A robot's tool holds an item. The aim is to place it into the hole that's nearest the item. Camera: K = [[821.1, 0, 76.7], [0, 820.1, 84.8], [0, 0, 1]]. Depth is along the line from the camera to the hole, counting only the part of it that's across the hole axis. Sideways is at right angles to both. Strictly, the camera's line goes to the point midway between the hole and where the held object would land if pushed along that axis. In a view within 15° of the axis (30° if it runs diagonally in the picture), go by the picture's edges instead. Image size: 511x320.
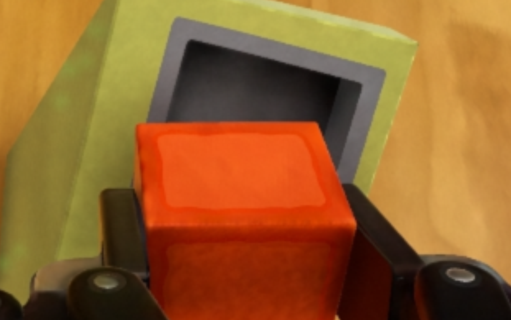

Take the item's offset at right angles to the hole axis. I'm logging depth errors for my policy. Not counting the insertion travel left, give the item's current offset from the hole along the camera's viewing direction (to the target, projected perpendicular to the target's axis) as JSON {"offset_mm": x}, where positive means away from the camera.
{"offset_mm": 0.8}
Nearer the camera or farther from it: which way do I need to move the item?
Nearer the camera.
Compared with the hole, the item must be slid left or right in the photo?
Right
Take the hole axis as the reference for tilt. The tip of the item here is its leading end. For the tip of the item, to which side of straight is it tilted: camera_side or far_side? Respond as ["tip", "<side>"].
["tip", "camera_side"]
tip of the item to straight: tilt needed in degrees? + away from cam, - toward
+24°
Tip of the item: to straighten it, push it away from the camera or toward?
Away
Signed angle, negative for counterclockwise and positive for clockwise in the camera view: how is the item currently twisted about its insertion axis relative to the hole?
-13°
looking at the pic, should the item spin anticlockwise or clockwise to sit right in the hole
clockwise
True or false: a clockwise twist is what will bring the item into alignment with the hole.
True
